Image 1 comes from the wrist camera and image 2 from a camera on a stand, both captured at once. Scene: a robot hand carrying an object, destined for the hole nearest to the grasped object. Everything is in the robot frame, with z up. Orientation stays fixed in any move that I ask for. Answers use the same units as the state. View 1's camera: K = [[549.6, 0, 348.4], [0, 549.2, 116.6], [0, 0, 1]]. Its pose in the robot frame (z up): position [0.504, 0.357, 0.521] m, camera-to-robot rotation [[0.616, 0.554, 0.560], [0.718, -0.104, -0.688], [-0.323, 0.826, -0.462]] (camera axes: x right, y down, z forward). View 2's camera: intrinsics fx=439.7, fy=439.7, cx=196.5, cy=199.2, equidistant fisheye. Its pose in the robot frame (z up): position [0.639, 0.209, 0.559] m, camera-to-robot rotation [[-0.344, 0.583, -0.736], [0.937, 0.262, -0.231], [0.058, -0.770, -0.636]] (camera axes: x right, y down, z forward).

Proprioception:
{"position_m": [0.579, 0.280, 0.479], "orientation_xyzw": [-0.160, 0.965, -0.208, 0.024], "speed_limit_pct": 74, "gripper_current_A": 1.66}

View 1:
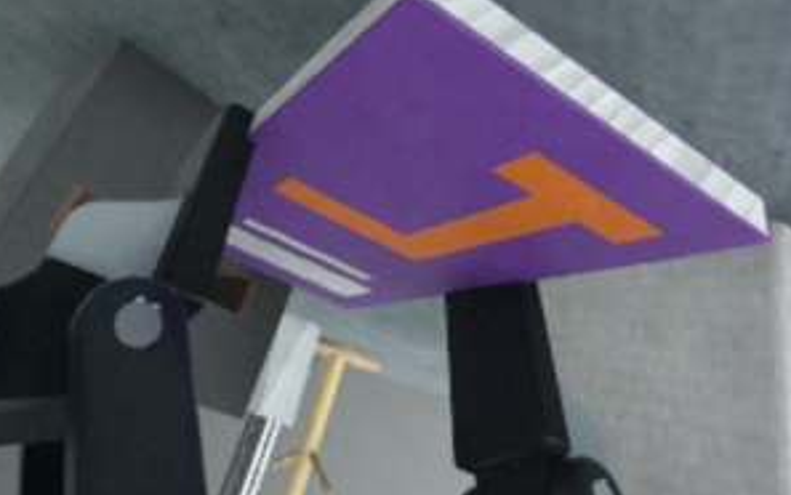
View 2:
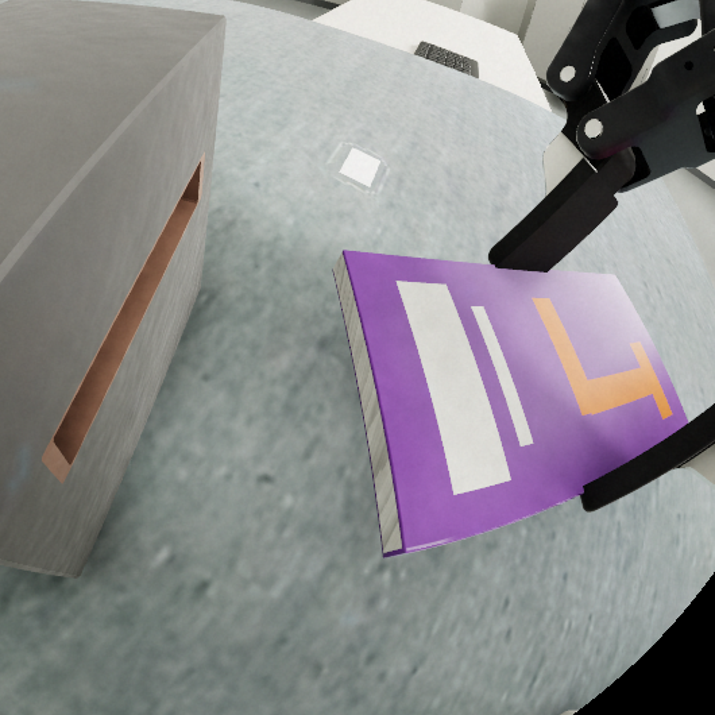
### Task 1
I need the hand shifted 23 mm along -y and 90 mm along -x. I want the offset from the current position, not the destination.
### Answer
[-0.090, -0.023, 0.000]
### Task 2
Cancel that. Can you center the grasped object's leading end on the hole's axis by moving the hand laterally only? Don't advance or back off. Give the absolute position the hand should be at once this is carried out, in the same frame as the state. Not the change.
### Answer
[0.573, 0.280, 0.484]
